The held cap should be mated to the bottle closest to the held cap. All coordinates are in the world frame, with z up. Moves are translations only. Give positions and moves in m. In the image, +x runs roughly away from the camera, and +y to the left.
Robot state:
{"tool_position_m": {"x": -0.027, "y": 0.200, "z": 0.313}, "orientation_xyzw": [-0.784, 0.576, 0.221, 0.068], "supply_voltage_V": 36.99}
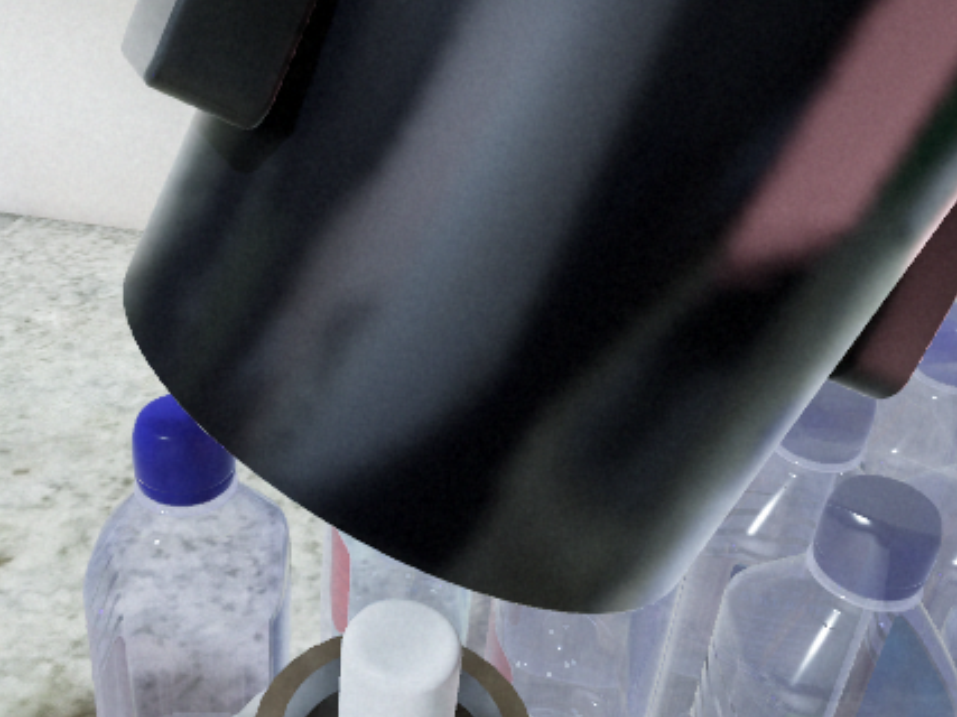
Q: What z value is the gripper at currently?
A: 0.313 m

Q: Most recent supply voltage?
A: 36.99 V

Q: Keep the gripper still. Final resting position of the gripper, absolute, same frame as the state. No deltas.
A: {"x": -0.027, "y": 0.200, "z": 0.313}
